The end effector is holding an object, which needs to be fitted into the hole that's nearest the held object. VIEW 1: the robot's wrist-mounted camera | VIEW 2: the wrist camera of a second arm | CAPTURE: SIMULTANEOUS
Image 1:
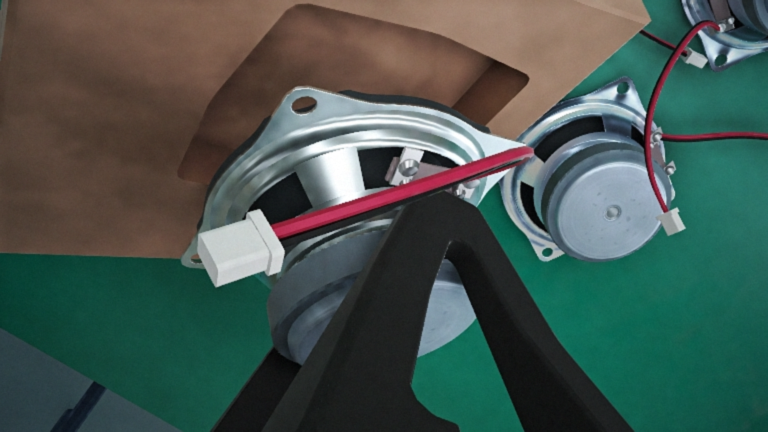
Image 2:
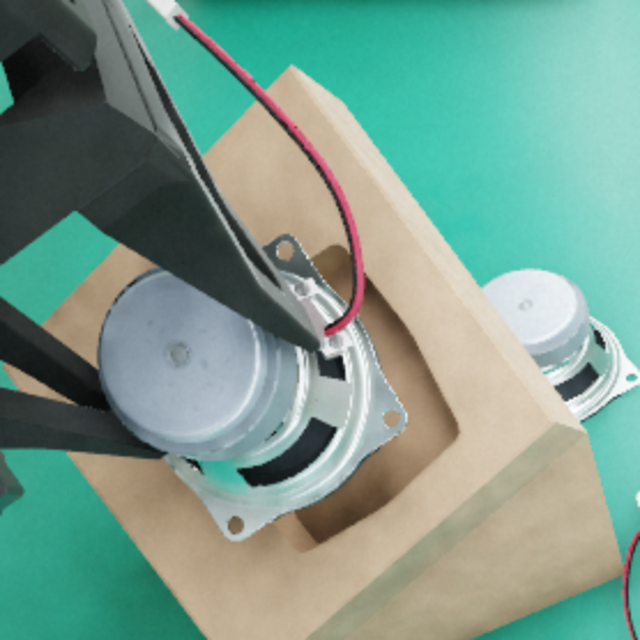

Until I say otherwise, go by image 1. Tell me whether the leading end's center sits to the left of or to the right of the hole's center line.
Left
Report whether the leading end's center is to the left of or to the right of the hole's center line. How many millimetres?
Left, 3.4 mm
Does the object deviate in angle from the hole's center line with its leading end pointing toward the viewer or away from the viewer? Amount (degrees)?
Away, 6.2 degrees
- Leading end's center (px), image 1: (350, 195)
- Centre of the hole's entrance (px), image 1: (350, 128)
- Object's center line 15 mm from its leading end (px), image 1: (365, 249)
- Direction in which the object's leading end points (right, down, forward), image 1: [-0.25, -0.82, 0.52]
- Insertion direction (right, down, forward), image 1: [-0.20, -0.88, 0.43]
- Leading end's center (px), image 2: (267, 392)
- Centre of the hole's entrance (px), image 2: (318, 402)
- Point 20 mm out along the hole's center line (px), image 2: (272, 390)
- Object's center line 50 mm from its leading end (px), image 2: (133, 335)
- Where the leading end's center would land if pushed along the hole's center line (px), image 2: (307, 402)
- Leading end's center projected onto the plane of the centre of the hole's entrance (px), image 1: (337, 134)
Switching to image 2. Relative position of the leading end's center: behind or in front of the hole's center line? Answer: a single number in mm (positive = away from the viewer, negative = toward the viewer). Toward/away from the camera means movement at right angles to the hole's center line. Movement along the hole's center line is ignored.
3.5
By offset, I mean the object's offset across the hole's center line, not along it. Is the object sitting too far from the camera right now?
Yes
